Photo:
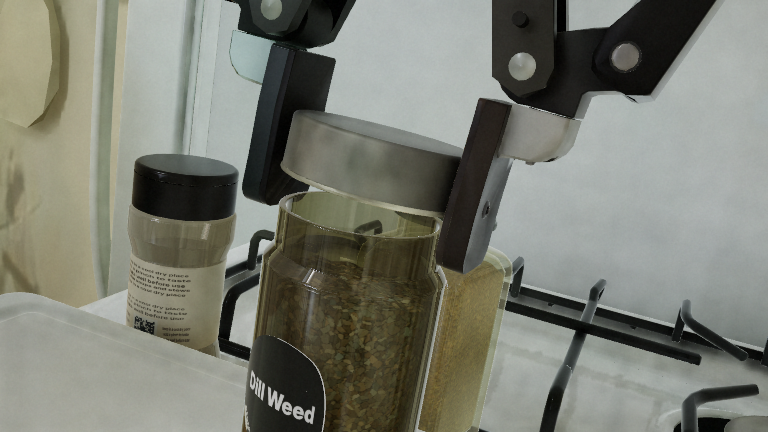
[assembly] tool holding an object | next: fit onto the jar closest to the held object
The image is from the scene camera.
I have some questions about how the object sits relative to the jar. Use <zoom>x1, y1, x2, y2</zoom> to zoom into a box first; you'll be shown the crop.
<zoom>160, 10, 500, 350</zoom>
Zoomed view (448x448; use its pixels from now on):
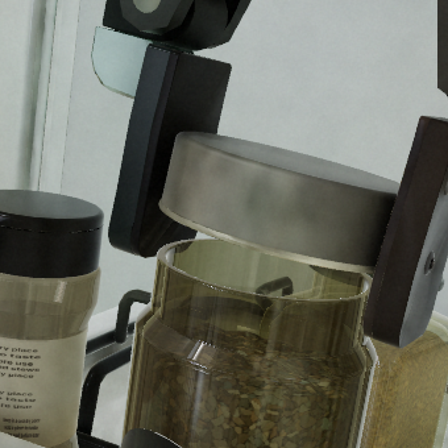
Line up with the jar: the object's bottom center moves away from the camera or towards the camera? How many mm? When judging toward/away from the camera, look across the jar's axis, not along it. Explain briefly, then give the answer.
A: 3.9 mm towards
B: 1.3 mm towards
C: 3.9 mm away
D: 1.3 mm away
Bottom at (282, 235), jar at (268, 266)
Gap along the axis ≈ 5.2 mm
Pushed straight on, it lands at (278, 263)
Its miss has a component of 5.3 px away from the camera
Scale that way ≈ 1.35 px/mm
Offset = 5.3 / 1.35 = 3.9 mm
Answer: A
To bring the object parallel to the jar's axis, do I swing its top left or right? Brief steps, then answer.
Bottom at (282, 235)
10 mm back along its center line: (296, 181)
If it were straight, that would be at (291, 180)
The difference has a component of 5.1 px right
At about 5.66 px/mm, that's 5.1 / 5.66 = 0.9 mm
Its top leans asin(0.9 / 10) = 5° that way, so its bottom points left
Answer: Left
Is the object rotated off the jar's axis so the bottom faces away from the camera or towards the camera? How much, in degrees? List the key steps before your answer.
If it were straight, the object would be seen about 78° from end-on
It's seen about 81° from end-on
Its top leans 81 - 78 = 3° away from the camera, so its bottom points towards the camera
Answer: Towards, 3°
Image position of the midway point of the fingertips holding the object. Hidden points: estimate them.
(264, 298)
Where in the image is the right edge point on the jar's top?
(378, 284)
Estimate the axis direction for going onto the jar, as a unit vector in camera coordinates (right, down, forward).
[-0.16, 0.96, 0.24]
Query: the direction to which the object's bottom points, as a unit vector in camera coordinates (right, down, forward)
[-0.25, 0.95, 0.19]
